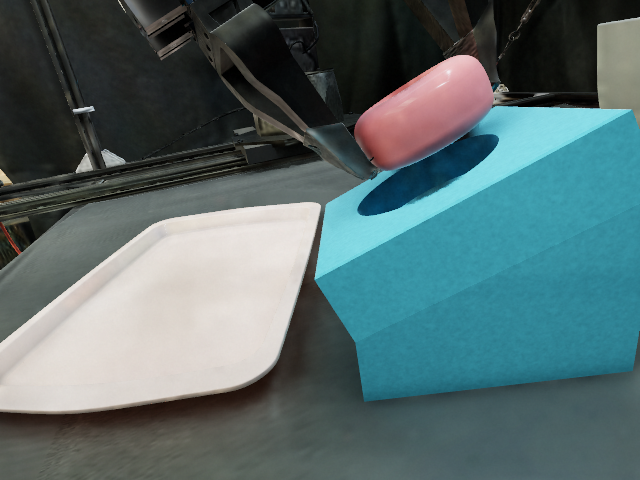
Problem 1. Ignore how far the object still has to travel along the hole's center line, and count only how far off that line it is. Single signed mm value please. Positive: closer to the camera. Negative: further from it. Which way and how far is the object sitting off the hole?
-15.9
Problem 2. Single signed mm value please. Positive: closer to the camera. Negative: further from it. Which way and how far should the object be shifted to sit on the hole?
15.9
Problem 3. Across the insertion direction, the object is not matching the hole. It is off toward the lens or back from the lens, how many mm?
Back from the lens, 15.9 mm.
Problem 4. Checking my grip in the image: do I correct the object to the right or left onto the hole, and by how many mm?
Left, 10.4 mm
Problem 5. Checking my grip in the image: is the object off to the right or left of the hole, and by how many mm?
Right, 10.4 mm
